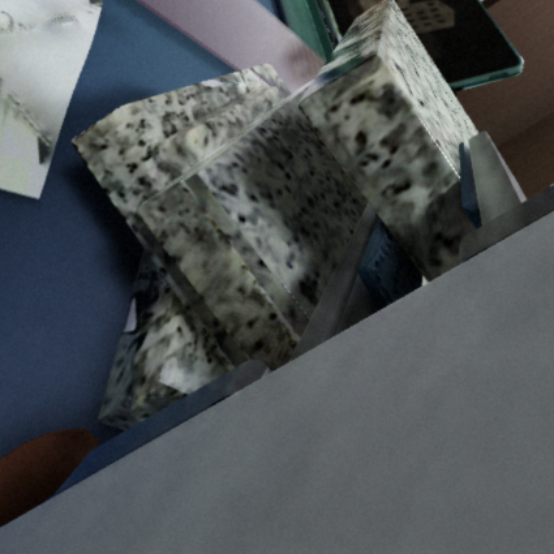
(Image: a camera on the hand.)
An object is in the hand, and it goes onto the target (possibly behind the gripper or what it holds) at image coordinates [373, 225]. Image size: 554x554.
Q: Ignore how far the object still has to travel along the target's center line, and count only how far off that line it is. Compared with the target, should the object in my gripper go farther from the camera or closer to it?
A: It should go farther from the camera.
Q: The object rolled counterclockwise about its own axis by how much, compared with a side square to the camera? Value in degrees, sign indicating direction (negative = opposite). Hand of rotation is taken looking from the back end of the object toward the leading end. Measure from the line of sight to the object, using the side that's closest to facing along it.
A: 23
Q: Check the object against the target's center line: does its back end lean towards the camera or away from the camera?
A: away
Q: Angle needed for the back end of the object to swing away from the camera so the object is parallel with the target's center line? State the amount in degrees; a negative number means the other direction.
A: -4
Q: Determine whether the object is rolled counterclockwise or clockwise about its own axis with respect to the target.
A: counterclockwise
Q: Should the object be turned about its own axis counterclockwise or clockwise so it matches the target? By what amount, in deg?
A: 6° clockwise
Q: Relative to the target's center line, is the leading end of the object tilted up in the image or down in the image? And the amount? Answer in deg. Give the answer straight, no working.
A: 1° up
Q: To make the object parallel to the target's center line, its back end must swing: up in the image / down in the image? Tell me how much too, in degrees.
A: 1° up
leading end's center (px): [421, 170]
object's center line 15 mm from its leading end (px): [455, 149]
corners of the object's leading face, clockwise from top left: [351, 13], [472, 196], [552, 461], [295, 105]
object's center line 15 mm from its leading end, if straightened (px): [455, 148]
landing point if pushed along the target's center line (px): [358, 209]
